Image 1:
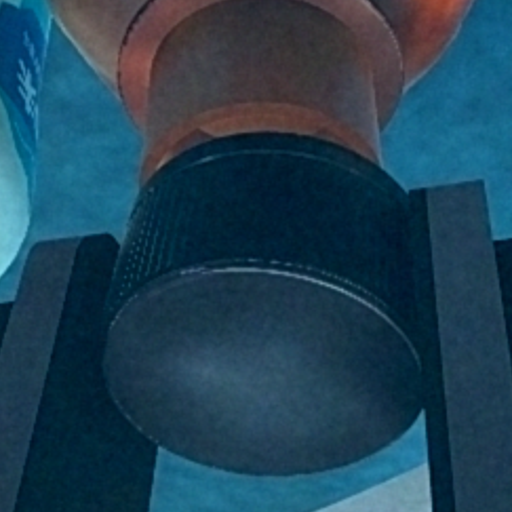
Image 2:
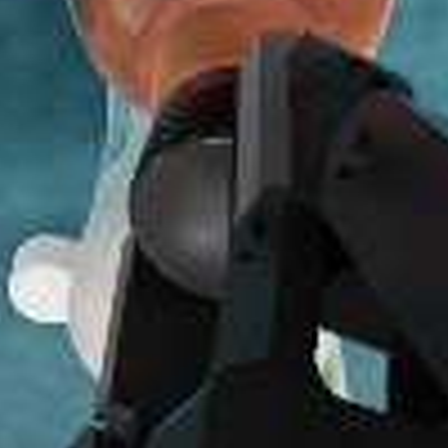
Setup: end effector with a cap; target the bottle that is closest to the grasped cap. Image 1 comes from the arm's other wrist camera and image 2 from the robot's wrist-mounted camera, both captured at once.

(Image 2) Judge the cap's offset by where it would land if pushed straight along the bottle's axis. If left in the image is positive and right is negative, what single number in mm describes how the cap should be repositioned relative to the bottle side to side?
+2.5 mm
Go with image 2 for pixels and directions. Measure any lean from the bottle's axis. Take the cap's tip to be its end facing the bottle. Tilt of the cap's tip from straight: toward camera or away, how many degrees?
Away, 2°
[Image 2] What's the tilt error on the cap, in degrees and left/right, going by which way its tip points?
9° right
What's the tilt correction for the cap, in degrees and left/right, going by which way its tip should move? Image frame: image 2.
9° left
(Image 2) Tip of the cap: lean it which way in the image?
Left
